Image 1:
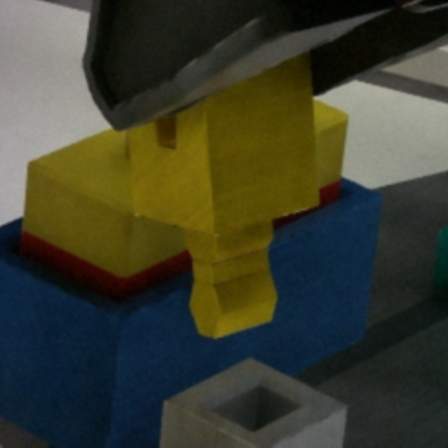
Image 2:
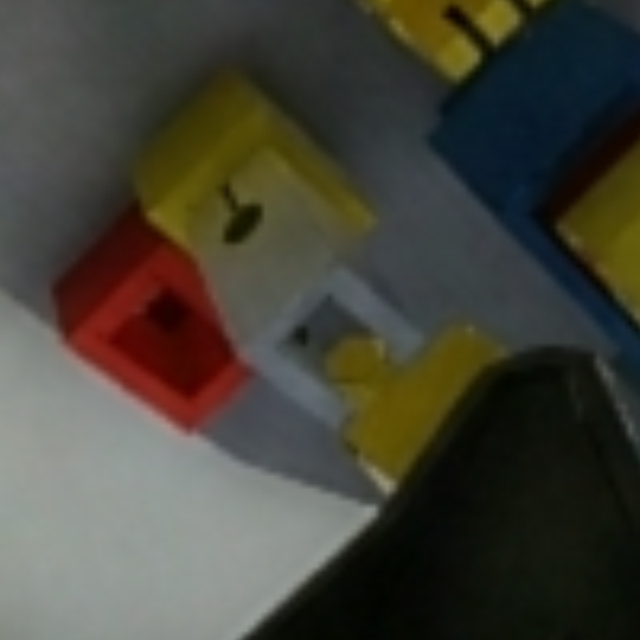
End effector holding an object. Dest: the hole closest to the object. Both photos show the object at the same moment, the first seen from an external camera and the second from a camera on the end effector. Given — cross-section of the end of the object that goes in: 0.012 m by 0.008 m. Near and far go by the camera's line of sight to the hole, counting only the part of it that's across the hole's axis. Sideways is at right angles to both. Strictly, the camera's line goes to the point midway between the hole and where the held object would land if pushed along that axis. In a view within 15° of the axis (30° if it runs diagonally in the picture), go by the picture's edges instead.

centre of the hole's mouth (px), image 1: (256, 402)
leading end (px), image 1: (235, 328)
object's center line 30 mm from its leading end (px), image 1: (222, 146)
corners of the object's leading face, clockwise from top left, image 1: (195, 334), (253, 316), (275, 322), (217, 340)
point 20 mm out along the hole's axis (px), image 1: (268, 294)
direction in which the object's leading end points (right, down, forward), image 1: [0.06, 0.97, 0.26]
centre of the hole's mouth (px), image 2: (335, 348)
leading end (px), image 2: (358, 373)
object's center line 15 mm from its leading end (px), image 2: (418, 417)
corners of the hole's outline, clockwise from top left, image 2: (278, 346), (329, 298), (390, 350), (341, 396)
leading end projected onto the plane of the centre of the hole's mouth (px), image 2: (327, 321)
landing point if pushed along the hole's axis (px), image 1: (226, 406)
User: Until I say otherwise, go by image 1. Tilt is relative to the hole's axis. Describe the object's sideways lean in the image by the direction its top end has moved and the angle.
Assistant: Left, 10°
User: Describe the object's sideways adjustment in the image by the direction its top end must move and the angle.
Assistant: Right, 10°
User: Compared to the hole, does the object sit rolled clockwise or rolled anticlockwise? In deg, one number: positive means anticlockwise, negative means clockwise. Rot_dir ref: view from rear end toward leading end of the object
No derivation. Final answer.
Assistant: -11
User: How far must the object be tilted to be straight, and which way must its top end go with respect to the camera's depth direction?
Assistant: 11 degrees, top end toward the camera
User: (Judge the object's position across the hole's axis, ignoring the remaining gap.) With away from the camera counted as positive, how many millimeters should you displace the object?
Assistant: 2 mm
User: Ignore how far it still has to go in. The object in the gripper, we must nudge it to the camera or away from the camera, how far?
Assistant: Away from the camera, 2 mm.
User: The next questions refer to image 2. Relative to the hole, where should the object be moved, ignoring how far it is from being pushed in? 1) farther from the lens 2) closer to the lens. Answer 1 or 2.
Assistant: 1
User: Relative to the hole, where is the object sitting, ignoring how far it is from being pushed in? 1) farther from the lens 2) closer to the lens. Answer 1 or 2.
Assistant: 2
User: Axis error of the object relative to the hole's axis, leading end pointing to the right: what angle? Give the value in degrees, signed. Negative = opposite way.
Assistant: -15
